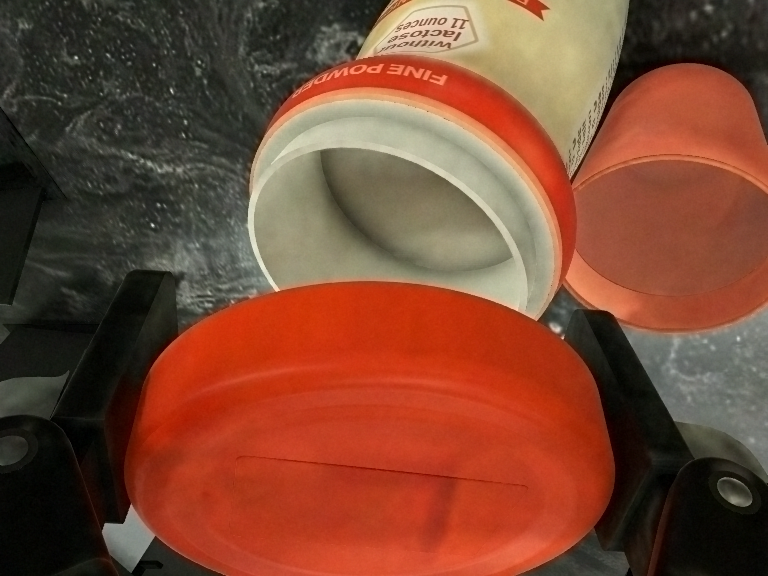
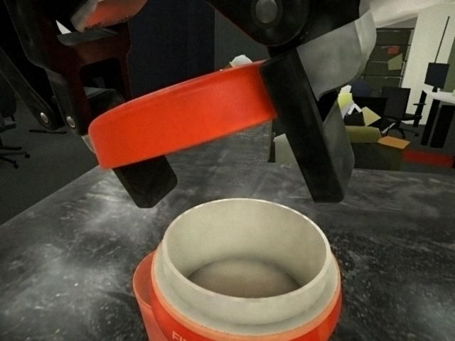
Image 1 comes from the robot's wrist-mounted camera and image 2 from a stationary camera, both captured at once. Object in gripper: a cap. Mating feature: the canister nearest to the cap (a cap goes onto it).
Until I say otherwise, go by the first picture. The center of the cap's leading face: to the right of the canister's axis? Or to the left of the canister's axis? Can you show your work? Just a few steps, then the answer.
Leading end at (370, 437), canister at (379, 271)
Gap along the axis ≈ 40.4 mm
Pushed straight on, it lands at (442, 278)
Its miss has a component of 59.4 px to the right
Scale that way ≈ 4.71 px/mm
Offset = 59.4 / 4.71 = 12.6 mm
Final answer: right

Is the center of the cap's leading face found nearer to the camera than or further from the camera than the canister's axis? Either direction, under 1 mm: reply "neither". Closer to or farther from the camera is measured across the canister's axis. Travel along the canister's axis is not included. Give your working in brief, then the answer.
The first picture: leading end at (370, 437), canister at (379, 271)
The second picture: leading end at (210, 132), canister at (245, 236)
Let g be the gap along the axis, d the offset away from the first picture's camera, and s the offset to the right in the first picture
s ≈ 12.6 mm
In the first picture it looks 24.8 mm out along the axis: 0.74 g + 0.67 d - 0.04 s = 24.8
In the second picture it looks -14.1 mm across the axis (right is positive): 0.65 d - 0.76 s = -14.1
Solving: g = 40.5 mm, d = -7.0 mm
Final answer: nearer

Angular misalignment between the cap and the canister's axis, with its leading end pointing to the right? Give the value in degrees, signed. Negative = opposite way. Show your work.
Leading end at (370, 437)
10 mm back along its center line: (370, 493)
If it were straight, that would be at (347, 489)
The difference has a component of 22.2 px to the right
At about 6.44 px/mm, that's 22.2 / 6.44 = 3.4 mm
Its tail end leans asin(3.4 / 10) = 20° that way, so its leading end points to the left
Final answer: -20

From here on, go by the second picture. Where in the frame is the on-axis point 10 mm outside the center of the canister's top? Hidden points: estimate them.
(246, 214)

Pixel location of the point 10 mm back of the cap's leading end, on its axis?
(201, 105)

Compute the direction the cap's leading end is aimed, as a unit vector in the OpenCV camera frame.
[0.30, 0.93, 0.19]

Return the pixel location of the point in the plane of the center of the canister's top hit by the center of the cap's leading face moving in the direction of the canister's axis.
(211, 229)

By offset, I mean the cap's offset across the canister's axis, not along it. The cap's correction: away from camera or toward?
Toward the camera.
